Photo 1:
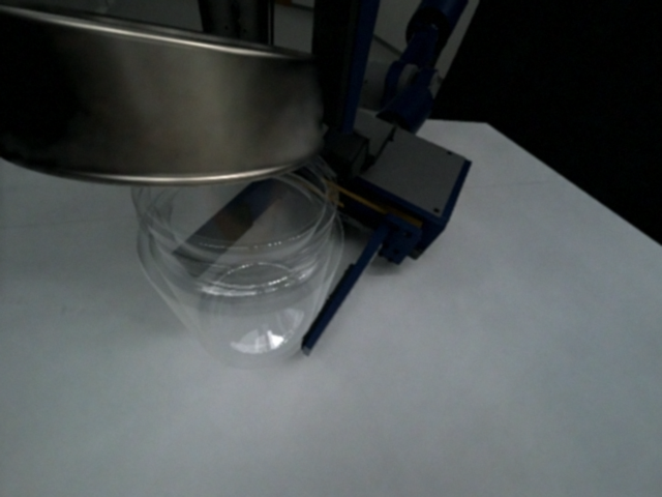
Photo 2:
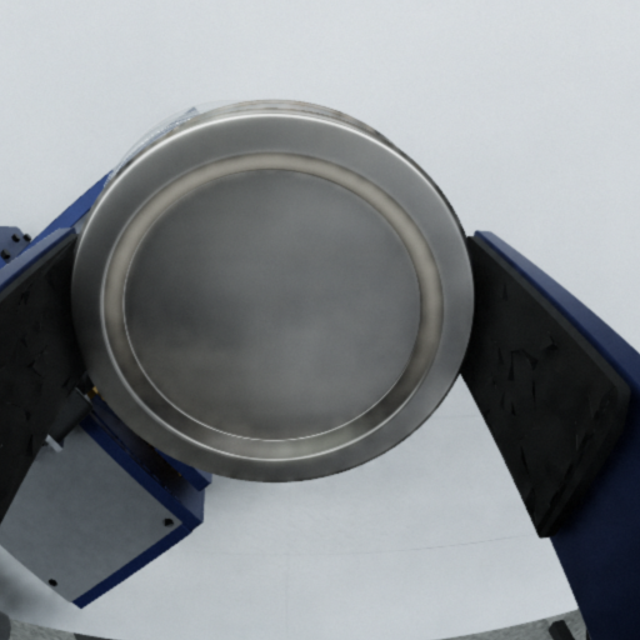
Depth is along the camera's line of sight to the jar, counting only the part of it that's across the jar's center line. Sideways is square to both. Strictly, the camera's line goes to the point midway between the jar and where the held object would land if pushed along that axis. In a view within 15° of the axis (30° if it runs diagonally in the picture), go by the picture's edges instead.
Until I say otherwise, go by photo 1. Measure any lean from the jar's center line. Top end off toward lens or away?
away
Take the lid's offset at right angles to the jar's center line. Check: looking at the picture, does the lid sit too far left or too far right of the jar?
Too far left
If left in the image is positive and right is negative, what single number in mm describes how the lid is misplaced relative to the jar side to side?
+12.4 mm
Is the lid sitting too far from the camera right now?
Yes
